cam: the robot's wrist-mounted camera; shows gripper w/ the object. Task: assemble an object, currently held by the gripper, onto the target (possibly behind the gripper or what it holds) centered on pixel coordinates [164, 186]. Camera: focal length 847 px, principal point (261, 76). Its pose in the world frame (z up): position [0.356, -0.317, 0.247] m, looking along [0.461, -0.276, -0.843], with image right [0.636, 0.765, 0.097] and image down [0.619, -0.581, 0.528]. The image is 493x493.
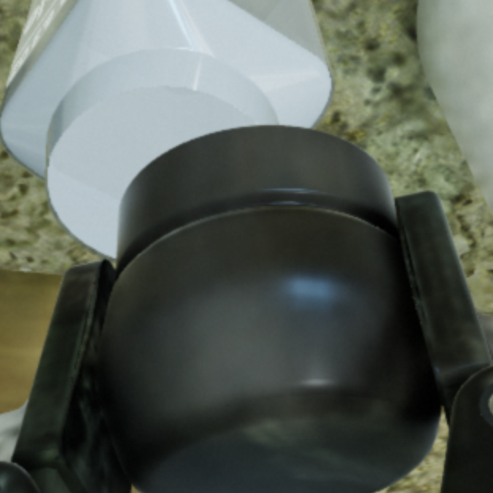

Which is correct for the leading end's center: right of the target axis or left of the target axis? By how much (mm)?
Right, 16 mm
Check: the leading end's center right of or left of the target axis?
Right
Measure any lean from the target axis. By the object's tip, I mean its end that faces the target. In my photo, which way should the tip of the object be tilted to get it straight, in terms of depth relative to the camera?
Away from the camera
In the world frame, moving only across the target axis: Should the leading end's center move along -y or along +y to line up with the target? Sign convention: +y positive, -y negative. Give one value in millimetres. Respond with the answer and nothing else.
-11
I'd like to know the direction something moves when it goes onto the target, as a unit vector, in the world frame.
[0.00, 0.00, -1.00]
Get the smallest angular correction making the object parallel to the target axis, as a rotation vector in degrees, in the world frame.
[-9, -11, 0]
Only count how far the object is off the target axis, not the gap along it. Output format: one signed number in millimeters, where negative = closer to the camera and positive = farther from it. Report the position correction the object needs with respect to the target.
-2
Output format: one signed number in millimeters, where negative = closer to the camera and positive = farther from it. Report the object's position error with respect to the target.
2
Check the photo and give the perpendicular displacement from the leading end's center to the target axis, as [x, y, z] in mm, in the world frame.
[-11.0, -11.2, 0.0]
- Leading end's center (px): (256, 212)
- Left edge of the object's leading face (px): (117, 223)
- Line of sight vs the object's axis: 55°
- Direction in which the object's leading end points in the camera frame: [-0.10, -0.72, 0.69]
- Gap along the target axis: 7 mm
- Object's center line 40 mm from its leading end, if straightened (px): (283, 411)
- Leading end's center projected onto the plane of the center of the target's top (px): (252, 186)
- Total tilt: 14°
